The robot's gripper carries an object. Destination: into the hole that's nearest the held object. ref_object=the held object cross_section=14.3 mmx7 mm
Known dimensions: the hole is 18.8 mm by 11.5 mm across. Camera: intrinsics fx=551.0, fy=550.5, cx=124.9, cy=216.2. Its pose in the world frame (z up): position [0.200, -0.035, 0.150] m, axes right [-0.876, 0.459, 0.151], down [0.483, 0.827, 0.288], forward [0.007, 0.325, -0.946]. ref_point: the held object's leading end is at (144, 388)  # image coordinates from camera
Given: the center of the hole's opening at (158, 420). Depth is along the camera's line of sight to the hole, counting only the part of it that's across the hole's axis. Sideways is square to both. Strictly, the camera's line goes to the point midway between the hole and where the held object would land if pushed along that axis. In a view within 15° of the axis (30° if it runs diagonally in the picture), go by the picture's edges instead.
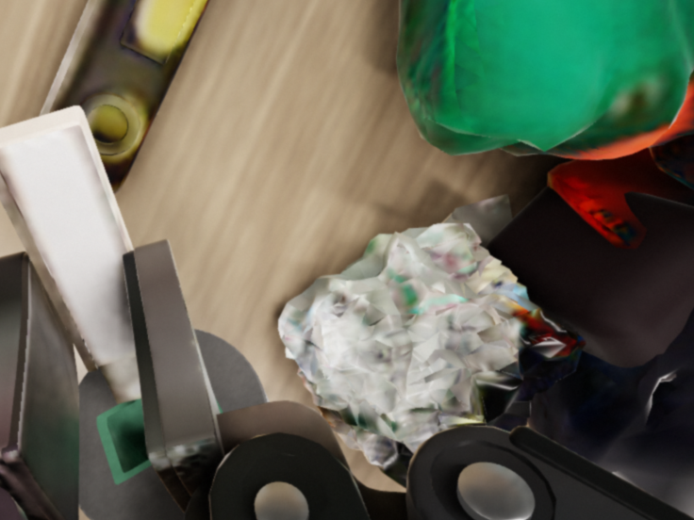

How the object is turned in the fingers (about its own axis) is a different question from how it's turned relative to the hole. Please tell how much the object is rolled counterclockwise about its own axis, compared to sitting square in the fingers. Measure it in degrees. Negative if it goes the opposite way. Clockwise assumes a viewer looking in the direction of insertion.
-0.2

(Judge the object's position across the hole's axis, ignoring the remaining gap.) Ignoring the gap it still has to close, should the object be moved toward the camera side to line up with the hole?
Yes

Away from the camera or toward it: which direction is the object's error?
Away from the camera.

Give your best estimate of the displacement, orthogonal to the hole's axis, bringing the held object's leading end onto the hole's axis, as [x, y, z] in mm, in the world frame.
[0.2, 2.5, 6.1]

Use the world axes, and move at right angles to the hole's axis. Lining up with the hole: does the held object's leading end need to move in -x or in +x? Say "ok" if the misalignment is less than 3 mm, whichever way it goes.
ok

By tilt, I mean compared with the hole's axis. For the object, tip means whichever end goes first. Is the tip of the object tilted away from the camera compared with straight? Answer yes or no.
no

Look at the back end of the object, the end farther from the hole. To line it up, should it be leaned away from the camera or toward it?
Toward it

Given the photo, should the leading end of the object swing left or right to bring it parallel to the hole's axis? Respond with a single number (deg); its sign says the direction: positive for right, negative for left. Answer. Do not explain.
9.2

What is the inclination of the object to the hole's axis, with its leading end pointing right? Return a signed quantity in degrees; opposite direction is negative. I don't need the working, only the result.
-9.2

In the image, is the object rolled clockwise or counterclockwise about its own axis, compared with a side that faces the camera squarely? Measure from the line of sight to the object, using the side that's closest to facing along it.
Clockwise

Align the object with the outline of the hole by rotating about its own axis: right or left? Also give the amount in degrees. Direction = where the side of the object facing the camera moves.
Right, 12.3°

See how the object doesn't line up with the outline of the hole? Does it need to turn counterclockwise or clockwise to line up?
counterclockwise

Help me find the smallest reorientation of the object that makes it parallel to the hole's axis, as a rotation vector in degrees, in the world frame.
[-7, 3, 7]
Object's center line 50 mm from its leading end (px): (53, 176)
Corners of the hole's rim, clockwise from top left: (104, 418), (190, 371), (216, 423), (123, 473)
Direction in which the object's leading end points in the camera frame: [0.28, 0.78, 0.57]
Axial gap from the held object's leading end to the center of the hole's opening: 0.0012 m
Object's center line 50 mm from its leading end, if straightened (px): (15, 219)
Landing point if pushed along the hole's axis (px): (146, 391)
